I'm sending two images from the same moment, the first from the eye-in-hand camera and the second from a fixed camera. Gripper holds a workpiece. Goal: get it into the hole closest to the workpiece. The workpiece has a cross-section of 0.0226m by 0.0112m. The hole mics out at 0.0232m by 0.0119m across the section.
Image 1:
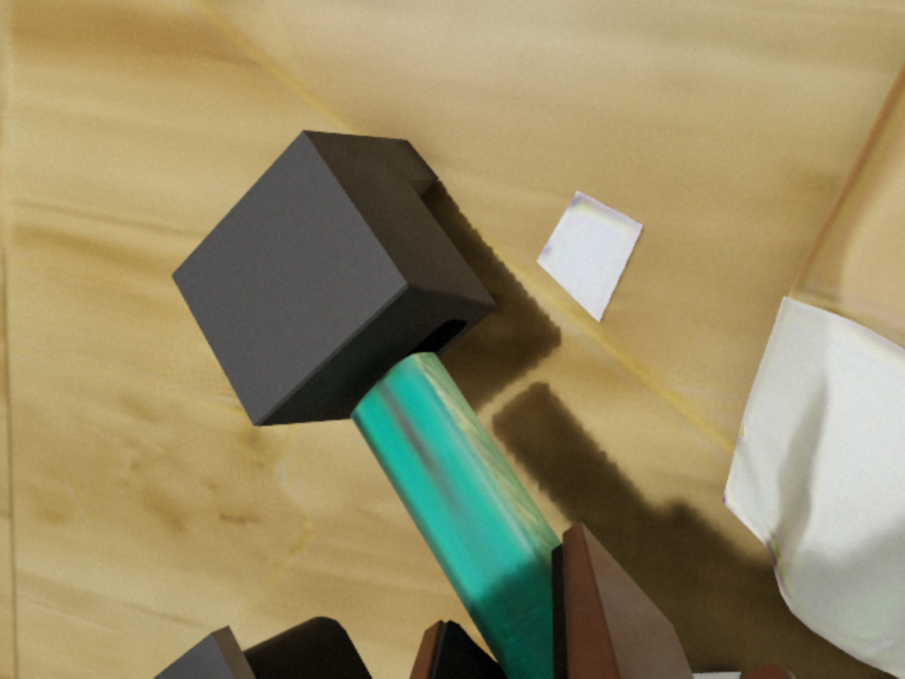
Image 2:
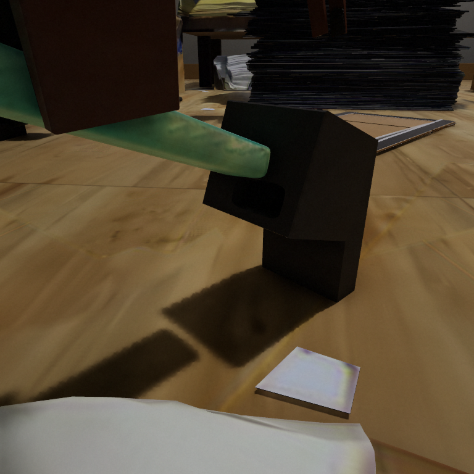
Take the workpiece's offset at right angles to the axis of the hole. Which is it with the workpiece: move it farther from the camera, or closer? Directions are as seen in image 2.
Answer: Move it closer to the camera, 6 mm.
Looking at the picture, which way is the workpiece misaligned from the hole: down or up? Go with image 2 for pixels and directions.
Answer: Up
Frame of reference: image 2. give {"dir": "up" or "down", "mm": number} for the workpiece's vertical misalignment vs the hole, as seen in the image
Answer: {"dir": "up", "mm": 11}
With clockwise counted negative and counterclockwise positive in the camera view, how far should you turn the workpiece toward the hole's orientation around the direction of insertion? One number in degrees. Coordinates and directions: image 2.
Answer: -7°
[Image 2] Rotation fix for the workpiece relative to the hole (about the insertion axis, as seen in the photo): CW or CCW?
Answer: CW
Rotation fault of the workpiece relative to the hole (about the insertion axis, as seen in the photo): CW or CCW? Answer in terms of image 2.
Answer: CCW
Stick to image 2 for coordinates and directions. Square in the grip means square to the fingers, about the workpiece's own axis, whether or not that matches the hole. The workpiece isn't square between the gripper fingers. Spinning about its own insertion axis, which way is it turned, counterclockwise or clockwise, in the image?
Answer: counterclockwise
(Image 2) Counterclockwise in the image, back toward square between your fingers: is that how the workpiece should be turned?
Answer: No
